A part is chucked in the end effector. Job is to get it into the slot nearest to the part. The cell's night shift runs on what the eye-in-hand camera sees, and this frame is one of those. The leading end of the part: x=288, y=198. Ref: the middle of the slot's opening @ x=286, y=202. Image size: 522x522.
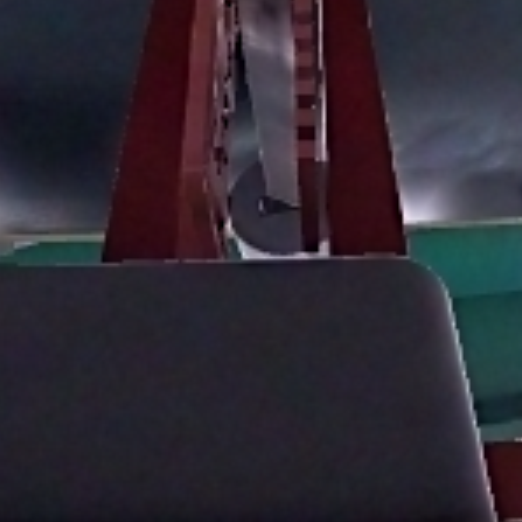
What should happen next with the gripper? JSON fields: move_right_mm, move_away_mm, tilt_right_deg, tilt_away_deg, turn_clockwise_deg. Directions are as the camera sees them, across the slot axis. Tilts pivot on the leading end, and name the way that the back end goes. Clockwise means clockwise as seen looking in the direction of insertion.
{"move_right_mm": -0.5, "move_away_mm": 0.2, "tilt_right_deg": -4, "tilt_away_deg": 3, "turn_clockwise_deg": -34}
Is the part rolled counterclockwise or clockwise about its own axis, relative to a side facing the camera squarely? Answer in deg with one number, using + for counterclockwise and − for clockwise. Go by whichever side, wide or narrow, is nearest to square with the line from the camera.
-30
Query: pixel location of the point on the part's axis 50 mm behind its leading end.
x=274, y=41
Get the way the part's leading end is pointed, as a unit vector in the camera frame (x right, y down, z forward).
[-0.03, 0.51, 0.86]
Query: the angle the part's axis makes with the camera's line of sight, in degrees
28°
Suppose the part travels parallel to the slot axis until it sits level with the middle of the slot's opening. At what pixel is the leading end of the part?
x=289, y=202
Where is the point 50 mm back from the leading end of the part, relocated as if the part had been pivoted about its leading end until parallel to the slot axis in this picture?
x=249, y=31
